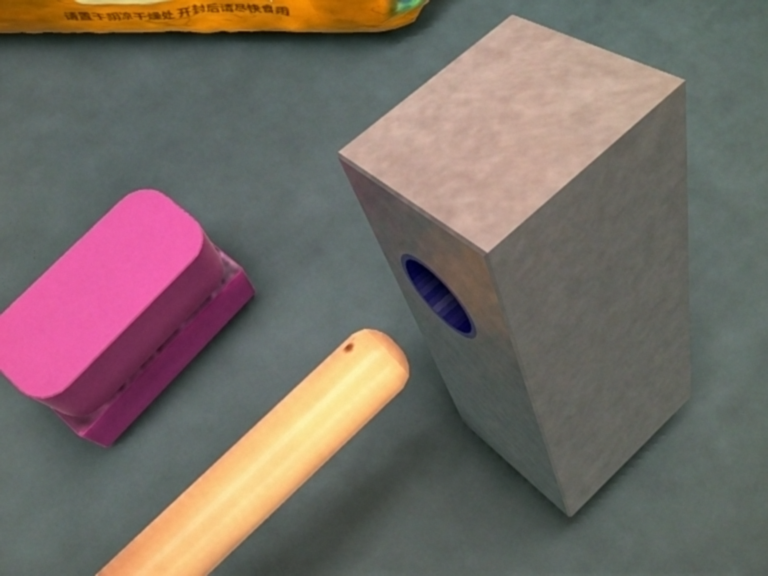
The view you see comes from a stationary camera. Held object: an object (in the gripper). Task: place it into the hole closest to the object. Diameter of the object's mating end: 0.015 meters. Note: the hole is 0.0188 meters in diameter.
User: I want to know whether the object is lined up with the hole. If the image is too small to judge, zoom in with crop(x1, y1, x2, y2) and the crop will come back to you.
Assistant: crop(210, 180, 540, 510)
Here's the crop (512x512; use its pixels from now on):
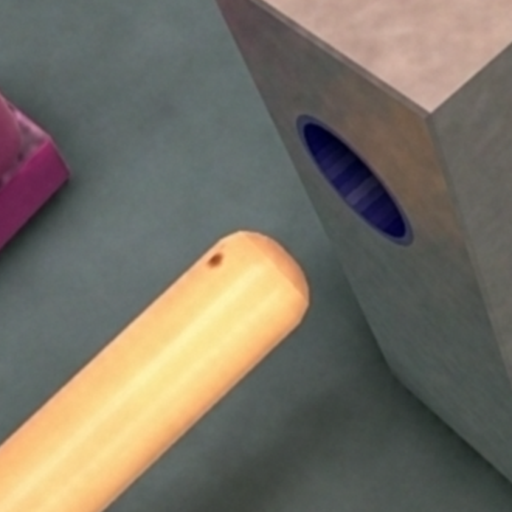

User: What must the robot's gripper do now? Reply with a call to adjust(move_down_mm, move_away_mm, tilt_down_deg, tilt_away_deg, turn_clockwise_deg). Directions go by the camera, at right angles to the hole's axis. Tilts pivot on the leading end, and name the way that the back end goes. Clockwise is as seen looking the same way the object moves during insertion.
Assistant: adjust(-1.6, -8.9, -2, -7, 0)

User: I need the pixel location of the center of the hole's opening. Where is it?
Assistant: (353, 181)

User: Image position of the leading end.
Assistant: (288, 254)

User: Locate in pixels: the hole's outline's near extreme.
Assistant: (368, 167)

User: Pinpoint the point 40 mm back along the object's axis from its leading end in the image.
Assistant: (62, 468)

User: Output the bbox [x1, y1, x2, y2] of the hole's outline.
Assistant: [303, 123, 405, 238]

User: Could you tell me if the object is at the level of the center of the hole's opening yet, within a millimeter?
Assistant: No

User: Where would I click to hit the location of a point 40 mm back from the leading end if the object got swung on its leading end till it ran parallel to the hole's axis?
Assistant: (50, 462)

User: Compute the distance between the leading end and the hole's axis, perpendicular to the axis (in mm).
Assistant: 9 mm
